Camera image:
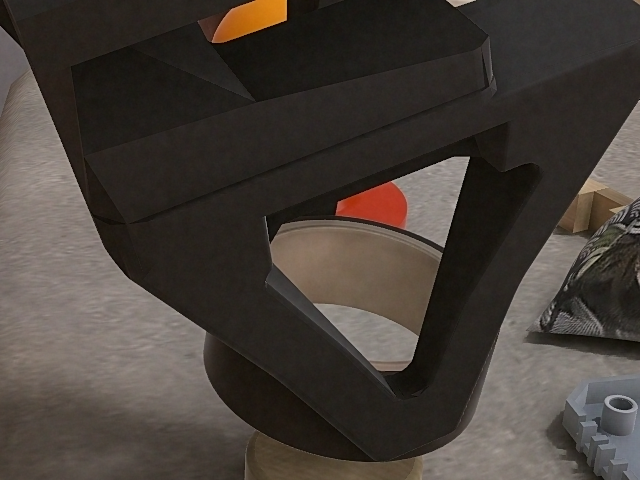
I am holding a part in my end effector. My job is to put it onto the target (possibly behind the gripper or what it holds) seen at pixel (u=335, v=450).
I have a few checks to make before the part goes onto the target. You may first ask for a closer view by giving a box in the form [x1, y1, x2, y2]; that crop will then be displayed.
[140, 100, 520, 480]
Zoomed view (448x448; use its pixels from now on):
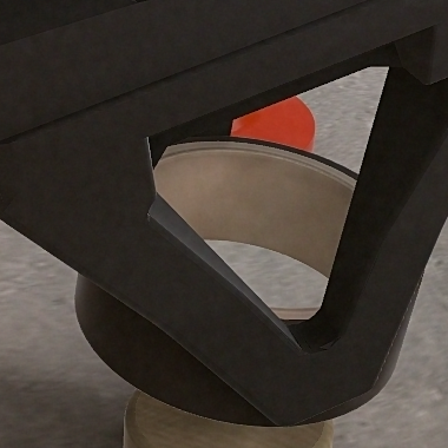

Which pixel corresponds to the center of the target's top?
(229, 413)

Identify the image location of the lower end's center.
(237, 316)

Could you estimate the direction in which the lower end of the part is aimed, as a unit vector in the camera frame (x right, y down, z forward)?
[-0.17, 0.84, 0.51]

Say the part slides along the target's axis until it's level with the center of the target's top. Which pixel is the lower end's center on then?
(230, 412)

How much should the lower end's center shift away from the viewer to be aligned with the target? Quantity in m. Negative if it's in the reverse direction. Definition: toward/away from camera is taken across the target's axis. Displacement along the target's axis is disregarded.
-0.0003

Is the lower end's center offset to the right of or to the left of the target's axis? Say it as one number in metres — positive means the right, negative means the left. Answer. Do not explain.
+0.0001

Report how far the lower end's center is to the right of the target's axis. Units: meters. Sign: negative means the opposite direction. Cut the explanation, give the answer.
+0.0001

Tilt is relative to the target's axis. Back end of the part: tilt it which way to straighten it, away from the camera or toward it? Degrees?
Away from the camera, 6°

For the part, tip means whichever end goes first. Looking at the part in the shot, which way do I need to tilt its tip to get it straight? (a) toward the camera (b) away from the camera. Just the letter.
a

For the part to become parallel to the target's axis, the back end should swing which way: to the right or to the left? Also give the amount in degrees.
Left, 7°

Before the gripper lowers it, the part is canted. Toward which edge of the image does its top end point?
Right
